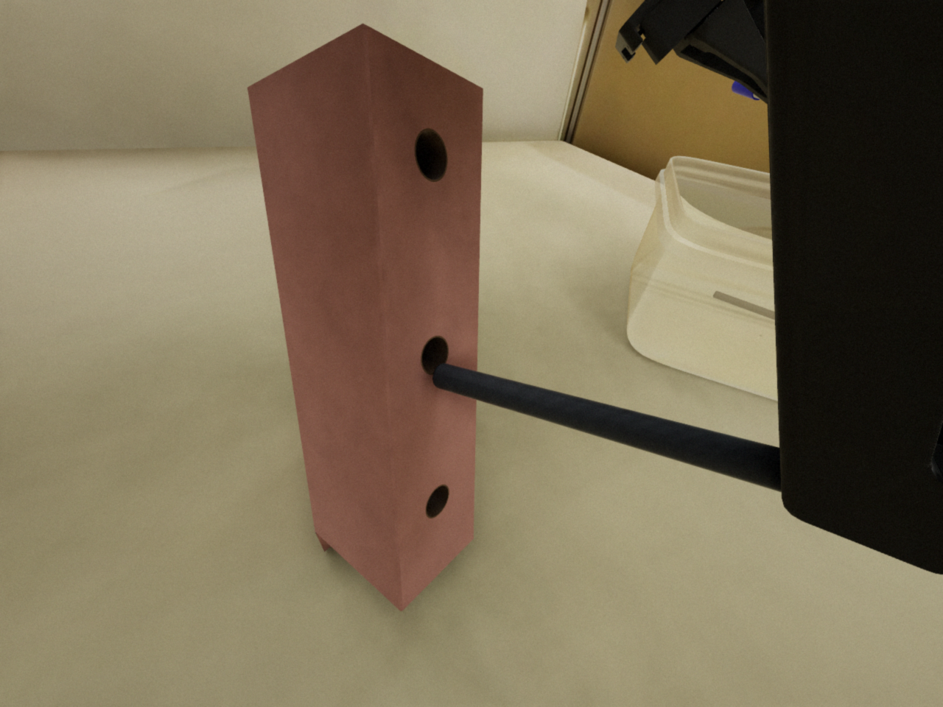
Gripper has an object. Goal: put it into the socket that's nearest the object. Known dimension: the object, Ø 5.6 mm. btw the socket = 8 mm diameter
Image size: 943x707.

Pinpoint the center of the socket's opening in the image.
(435, 355)
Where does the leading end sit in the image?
(440, 375)
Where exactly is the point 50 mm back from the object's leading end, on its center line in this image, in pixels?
(715, 451)
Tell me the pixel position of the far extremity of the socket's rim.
(446, 359)
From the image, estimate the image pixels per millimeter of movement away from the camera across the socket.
3.0
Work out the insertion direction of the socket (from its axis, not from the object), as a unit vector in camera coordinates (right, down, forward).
[-0.79, -0.20, 0.58]
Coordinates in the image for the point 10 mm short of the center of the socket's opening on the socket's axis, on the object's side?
(471, 365)
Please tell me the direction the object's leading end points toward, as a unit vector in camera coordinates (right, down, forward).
[-0.83, -0.18, 0.53]
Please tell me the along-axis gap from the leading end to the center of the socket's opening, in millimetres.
2.4 mm
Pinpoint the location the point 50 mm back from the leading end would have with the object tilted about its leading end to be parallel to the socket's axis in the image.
(713, 464)
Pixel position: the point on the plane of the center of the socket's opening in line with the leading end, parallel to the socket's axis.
(432, 372)
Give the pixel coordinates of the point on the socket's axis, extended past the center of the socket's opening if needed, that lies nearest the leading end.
(443, 357)
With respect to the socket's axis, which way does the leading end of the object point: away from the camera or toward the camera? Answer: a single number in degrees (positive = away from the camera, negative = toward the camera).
-3
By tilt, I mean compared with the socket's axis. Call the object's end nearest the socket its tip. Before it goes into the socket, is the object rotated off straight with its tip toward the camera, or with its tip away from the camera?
It's rotated with its tip toward the camera.
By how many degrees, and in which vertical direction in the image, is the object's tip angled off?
2° down
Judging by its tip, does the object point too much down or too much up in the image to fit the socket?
down
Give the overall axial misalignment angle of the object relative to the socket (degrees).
4°
